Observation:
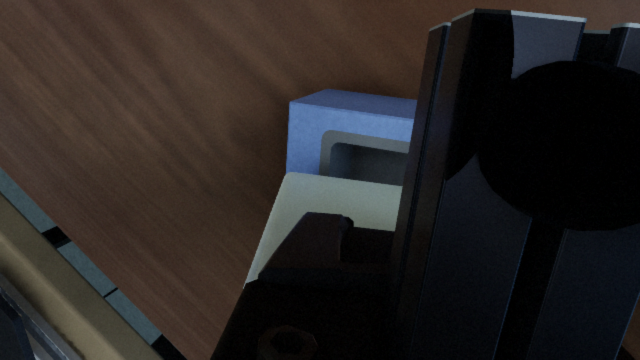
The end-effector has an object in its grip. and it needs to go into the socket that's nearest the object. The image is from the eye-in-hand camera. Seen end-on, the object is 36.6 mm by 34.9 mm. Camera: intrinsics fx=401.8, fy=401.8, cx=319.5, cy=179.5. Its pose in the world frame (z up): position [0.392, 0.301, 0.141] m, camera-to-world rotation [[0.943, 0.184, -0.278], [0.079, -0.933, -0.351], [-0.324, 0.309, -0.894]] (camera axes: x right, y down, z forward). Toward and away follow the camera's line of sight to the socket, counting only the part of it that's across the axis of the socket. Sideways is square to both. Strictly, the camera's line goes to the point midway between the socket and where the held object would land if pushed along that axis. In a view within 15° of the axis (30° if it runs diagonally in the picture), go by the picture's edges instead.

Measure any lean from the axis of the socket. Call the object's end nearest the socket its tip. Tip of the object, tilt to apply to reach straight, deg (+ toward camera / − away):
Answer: 10°
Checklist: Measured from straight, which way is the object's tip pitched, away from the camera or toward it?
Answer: The tip is pitched 10° away from the camera.
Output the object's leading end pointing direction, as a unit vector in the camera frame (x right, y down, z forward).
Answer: [0.08, -0.25, 0.96]
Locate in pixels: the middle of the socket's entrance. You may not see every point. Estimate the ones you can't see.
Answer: x=390, y=221
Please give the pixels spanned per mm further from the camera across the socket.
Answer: 3.2
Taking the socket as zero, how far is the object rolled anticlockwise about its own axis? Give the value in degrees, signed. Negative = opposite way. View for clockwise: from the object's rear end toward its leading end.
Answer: -1
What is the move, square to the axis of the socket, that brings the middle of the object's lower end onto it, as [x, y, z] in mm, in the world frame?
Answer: [13.0, 6.2, 0.0]
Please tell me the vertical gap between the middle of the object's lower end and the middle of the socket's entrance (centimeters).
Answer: 0.6 cm
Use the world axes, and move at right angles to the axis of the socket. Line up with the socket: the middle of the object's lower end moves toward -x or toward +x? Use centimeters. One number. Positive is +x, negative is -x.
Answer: 1.3
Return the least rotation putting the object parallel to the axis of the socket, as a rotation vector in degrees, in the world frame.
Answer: [6, -14, 0]
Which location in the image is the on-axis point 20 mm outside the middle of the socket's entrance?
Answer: x=377, y=254
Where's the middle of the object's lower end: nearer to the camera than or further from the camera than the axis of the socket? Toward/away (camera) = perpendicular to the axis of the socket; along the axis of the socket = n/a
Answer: further
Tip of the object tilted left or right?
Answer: Left
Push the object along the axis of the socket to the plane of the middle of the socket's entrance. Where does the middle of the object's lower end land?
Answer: x=344, y=230
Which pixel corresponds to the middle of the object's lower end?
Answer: x=339, y=239
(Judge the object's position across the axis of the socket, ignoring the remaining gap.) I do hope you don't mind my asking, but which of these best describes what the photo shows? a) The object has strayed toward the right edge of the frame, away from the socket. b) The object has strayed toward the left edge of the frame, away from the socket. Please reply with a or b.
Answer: b
